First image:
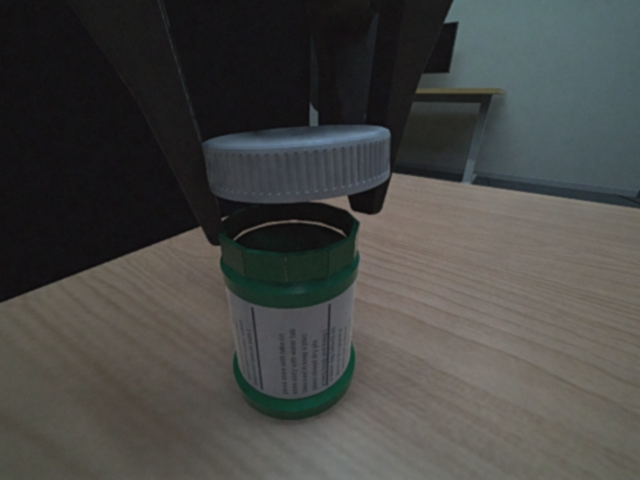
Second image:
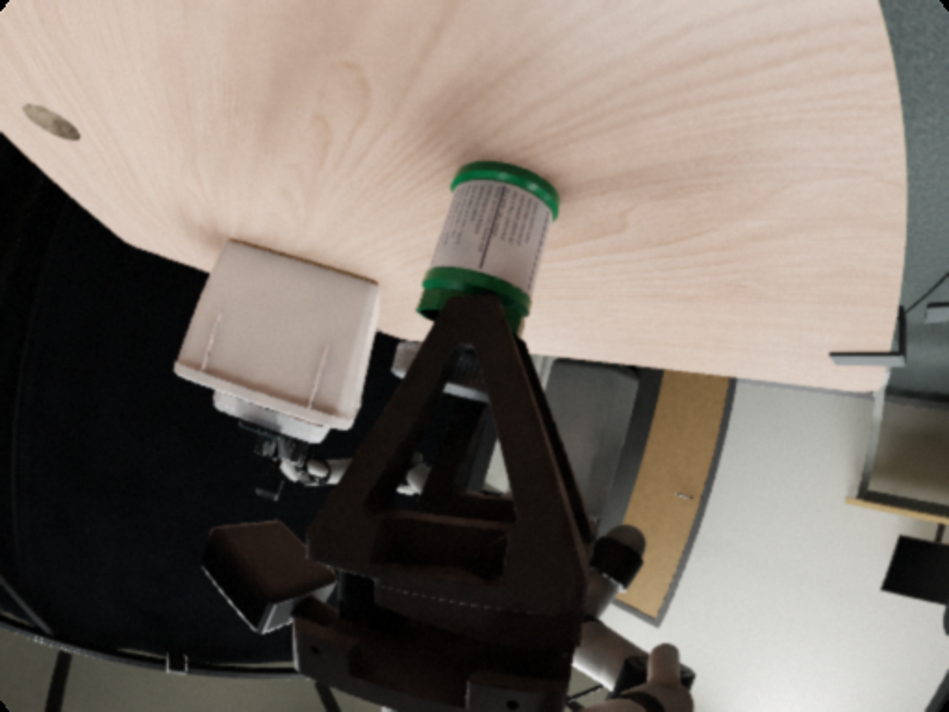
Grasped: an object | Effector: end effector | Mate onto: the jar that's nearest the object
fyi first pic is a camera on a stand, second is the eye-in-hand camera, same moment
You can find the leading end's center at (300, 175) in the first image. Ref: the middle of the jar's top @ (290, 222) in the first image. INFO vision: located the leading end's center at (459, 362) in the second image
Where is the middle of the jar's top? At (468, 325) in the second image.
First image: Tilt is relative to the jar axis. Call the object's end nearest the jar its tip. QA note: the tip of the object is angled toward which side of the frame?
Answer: Right
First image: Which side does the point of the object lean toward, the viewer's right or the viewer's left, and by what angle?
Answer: The viewer's right, 4°
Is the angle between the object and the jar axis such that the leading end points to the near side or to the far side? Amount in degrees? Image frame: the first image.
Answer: near side, 1 deg
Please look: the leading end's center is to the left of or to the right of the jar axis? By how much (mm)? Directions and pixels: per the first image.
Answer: right, 3 mm
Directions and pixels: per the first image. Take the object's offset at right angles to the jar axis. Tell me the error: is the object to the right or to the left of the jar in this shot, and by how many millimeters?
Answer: To the right, 3 millimeters
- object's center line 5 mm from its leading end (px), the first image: (298, 153)
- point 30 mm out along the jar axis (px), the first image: (285, 88)
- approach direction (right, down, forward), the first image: [-0.01, 0.90, 0.44]
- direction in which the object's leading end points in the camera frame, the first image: [0.06, 0.90, 0.43]
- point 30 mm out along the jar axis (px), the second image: (442, 416)
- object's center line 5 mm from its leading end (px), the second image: (455, 377)
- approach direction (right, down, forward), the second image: [0.27, -0.96, 0.09]
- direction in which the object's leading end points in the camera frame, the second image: [0.26, -0.95, 0.17]
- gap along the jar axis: 12 mm
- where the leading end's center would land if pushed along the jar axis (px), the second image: (469, 327)
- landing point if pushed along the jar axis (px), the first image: (301, 221)
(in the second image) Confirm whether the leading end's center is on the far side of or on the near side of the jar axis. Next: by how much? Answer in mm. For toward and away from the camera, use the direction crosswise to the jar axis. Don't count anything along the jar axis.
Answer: far side, 3 mm
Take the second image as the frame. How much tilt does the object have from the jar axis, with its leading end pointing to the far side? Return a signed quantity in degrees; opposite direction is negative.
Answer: 4
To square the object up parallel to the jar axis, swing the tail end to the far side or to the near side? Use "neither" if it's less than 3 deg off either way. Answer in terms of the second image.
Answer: far side
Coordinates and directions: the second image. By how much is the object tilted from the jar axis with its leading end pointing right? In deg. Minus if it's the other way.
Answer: -1
